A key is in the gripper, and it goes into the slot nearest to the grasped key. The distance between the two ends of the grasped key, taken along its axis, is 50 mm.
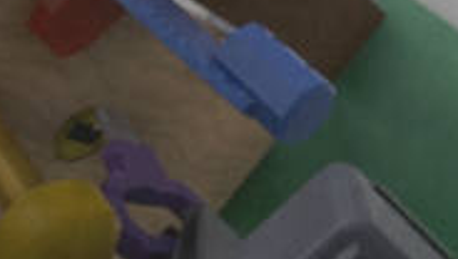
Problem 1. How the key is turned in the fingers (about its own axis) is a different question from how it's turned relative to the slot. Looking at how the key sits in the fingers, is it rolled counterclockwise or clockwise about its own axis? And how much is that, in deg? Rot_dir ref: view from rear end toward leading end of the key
Can't tell exactly from this view: somewhere between 4° counterclockwise and 35° counterclockwise. I'd look again from closer, or from another side.
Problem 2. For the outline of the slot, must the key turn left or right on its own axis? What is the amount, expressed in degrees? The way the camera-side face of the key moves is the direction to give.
Unclear from this view: somewhere between 11° left and 20° right. I'd look again from closer, or from another side.
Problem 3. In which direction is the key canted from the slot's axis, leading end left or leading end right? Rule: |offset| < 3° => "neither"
Right
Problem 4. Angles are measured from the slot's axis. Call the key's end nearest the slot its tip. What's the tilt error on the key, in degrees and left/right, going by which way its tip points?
12° right
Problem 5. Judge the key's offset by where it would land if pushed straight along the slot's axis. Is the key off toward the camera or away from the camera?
toward the camera
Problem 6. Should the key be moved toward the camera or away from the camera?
away from the camera
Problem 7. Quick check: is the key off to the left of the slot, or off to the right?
It's off to the right.
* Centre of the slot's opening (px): [84, 133]
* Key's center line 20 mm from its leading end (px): [132, 164]
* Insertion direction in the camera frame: [-0.64, -0.51, 0.57]
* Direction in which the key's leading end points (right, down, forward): [-0.47, -0.60, 0.65]
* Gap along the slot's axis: 3.0 mm
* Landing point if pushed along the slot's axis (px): [102, 102]
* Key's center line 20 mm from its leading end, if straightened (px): [147, 156]
